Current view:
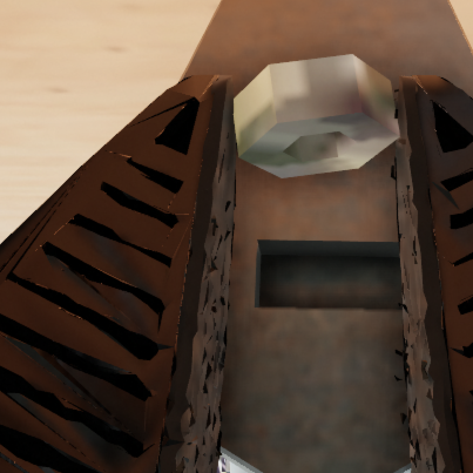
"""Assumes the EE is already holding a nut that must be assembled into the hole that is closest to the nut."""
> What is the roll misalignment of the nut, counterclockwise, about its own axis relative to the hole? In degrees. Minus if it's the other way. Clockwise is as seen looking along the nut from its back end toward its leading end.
9.3
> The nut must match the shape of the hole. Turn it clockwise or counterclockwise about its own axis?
clockwise
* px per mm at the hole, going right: 10.0
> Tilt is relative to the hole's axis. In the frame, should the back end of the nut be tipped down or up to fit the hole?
down
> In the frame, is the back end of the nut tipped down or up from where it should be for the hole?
up
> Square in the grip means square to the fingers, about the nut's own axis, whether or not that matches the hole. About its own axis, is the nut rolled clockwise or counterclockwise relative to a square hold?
counterclockwise
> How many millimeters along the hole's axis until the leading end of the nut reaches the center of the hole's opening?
Hard to tell when looking along the axis: roughly 20 to 34 mm. A look from the side would settle it.
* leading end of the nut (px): (315, 146)
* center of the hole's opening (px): (330, 274)
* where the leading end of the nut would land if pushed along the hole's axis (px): (320, 215)
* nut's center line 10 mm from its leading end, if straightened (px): (313, 106)
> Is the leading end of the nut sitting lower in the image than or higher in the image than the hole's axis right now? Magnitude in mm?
higher, 6.0 mm
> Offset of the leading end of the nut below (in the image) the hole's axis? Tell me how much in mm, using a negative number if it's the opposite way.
-6.0
